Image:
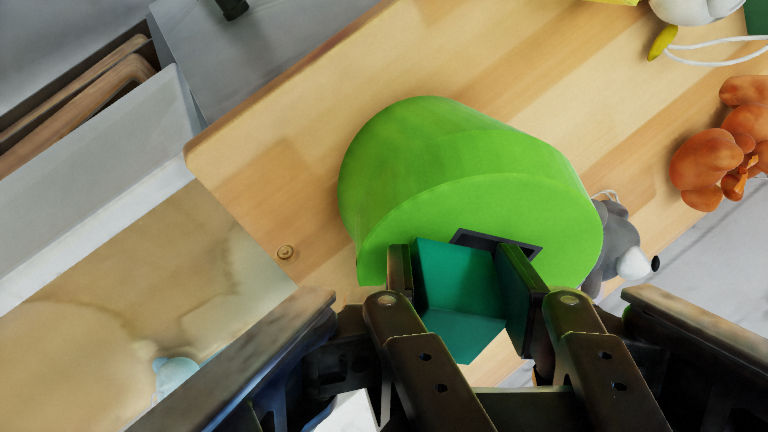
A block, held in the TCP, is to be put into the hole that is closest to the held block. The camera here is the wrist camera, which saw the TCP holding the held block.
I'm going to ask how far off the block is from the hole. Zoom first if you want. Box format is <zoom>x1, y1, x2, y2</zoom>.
<zoom>280, 62, 650, 432</zoom>
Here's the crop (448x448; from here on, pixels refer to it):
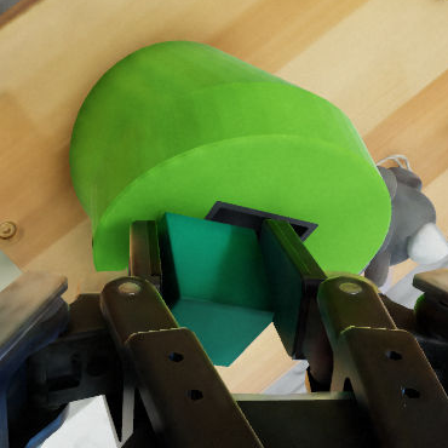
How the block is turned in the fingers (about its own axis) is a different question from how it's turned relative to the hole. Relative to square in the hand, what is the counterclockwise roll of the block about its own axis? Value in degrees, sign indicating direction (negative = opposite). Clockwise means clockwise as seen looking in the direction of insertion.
-18
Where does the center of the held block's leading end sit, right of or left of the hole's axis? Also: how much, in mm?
left, 15.1 mm
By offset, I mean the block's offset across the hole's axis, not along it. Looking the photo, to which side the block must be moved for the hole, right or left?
Right
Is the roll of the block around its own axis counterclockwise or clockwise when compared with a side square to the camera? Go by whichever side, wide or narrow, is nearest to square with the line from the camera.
clockwise
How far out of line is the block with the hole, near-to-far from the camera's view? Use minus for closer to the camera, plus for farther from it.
-6.2 mm
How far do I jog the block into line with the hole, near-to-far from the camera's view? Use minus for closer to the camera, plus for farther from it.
+6.2 mm
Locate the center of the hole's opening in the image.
[240, 249]
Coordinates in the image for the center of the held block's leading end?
[189, 250]
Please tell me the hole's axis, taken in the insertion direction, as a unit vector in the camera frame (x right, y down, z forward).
[-0.06, -0.71, 0.70]
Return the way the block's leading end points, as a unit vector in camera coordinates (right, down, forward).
[-0.08, -0.70, 0.70]
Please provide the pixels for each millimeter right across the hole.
3.3
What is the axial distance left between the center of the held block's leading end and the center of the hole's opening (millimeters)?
1.6 mm
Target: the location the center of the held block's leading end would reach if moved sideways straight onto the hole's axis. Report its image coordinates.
[241, 253]
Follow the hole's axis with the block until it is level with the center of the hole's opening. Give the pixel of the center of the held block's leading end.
[188, 246]
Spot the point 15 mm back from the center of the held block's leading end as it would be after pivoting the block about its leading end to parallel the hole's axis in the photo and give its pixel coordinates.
[196, 292]
